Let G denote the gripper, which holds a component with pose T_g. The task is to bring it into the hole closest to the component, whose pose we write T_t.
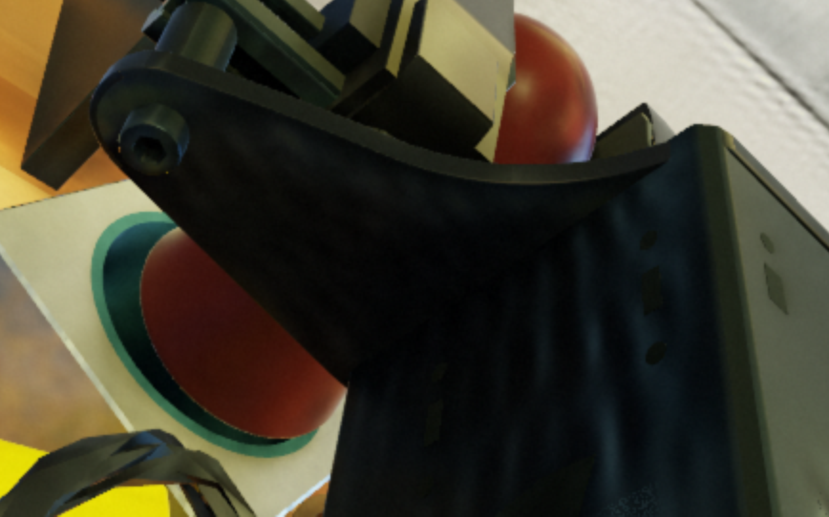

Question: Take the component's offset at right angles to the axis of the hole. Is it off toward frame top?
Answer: No

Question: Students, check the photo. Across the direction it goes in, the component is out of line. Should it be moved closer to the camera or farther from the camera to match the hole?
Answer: Farther

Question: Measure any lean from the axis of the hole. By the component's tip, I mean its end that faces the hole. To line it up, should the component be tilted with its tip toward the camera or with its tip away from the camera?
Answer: Tilt it 8° with its tip toward the camera.

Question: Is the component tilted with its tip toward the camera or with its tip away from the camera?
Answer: It's tilted 8° with its tip away from the camera.

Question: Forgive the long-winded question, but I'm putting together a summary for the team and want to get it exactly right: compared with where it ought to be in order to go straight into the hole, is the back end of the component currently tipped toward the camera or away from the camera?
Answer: Toward
